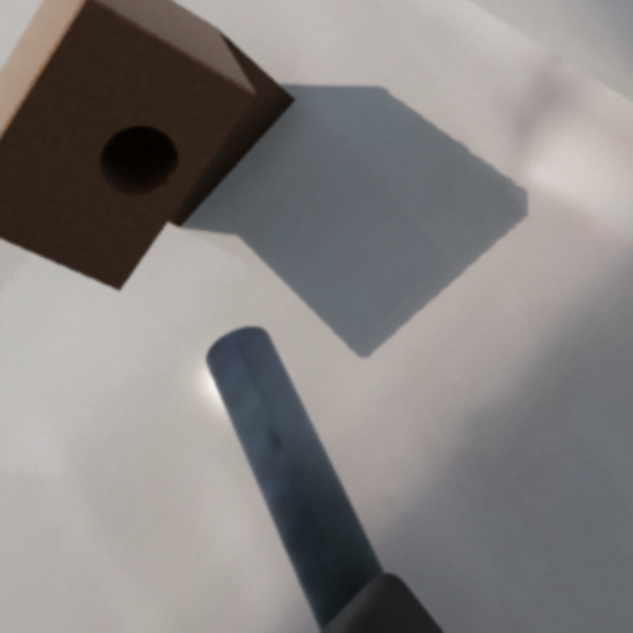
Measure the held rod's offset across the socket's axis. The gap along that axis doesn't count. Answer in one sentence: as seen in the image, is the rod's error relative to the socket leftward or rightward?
Its error is rightward.

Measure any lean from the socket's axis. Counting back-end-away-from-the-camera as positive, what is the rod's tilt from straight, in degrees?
25 degrees

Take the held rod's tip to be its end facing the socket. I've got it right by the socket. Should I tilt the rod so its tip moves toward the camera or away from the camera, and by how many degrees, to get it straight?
Tip away from the camera, 25°

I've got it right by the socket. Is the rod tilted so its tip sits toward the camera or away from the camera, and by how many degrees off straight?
Tip toward the camera, 25°

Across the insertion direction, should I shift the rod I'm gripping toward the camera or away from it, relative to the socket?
I should shift it toward the camera.

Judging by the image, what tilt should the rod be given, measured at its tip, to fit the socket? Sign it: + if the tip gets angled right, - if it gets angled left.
7°
